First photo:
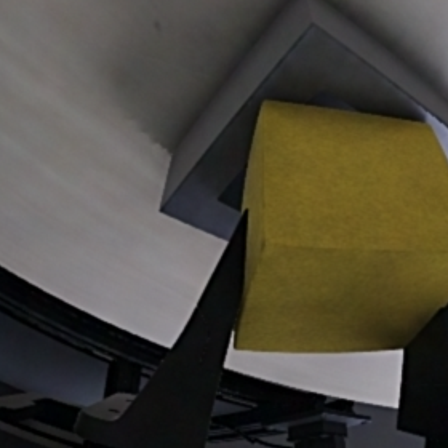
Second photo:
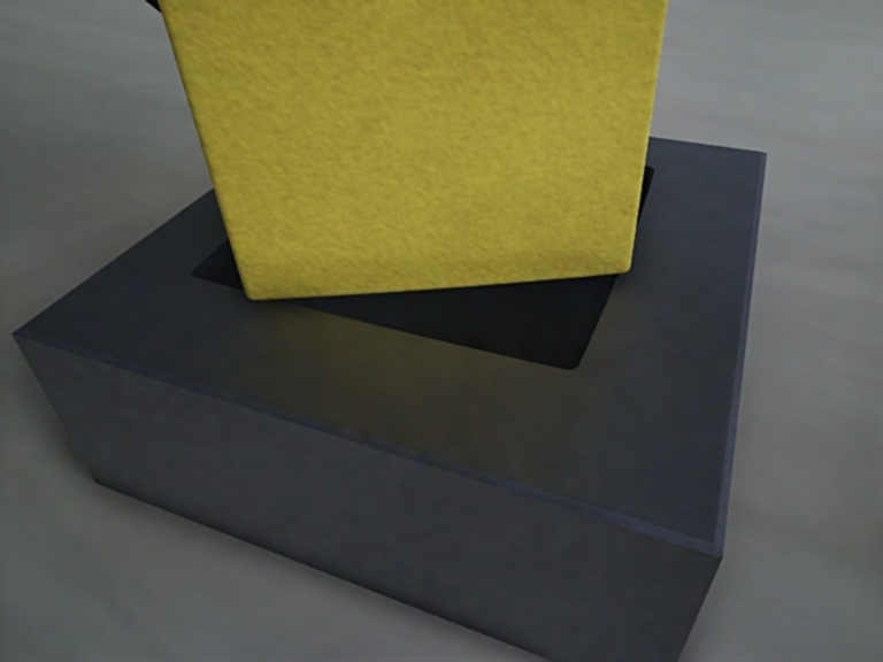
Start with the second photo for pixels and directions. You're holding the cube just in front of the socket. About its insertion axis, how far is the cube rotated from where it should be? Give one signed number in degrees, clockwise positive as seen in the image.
-26°

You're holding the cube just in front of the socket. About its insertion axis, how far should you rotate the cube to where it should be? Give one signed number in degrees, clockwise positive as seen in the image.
+26°

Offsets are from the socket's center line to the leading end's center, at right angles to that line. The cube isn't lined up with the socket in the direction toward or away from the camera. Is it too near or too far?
Too far

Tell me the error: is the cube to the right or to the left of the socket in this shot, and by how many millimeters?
To the left, 2.7 millimeters
